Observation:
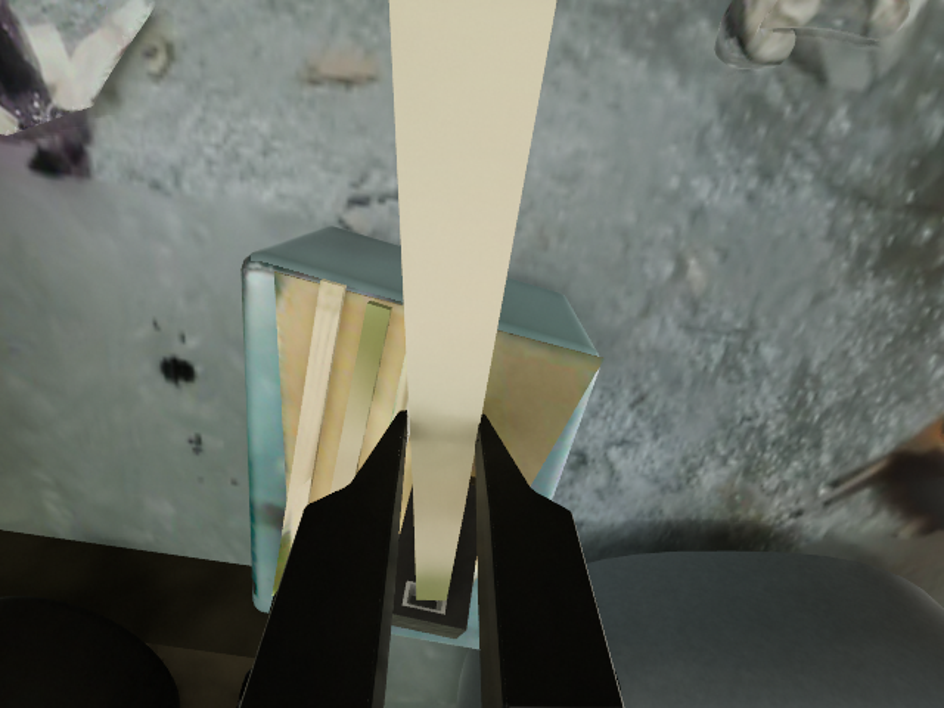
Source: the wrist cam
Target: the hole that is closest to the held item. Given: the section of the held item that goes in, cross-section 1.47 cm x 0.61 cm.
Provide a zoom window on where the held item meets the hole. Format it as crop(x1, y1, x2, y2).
crop(350, 540, 500, 690)
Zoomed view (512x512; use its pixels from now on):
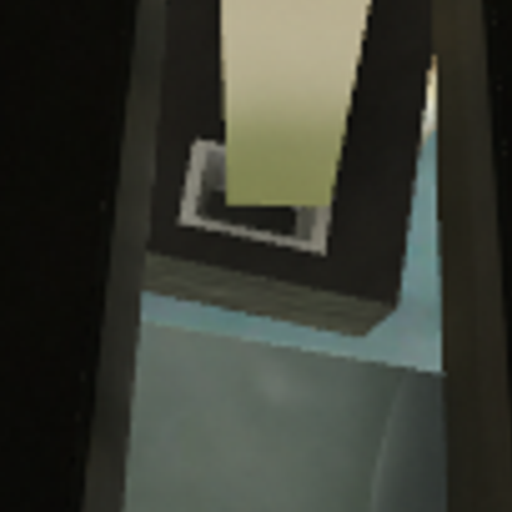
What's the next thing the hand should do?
Swing the held item's rear end 7° right, pivoting on its leading end. Roll it 9° clockwise, as seen from its rear end. Move the held item 2.0 mm left. Then slide it straight in.
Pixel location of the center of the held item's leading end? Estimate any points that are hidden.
(278, 183)
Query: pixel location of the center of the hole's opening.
(258, 195)
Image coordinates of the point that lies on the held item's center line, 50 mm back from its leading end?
(286, 87)
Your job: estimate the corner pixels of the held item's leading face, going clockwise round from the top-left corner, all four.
(229, 159), (330, 161), (329, 207), (225, 205)
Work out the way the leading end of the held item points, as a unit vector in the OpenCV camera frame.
[-0.09, 0.63, 0.77]
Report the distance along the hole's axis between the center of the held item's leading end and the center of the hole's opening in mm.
Can't tell exactly from nearly end-on: roughly 0 to 27 mm. A look from the side would settle it.
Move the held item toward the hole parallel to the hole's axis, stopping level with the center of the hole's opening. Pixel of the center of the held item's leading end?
(272, 194)
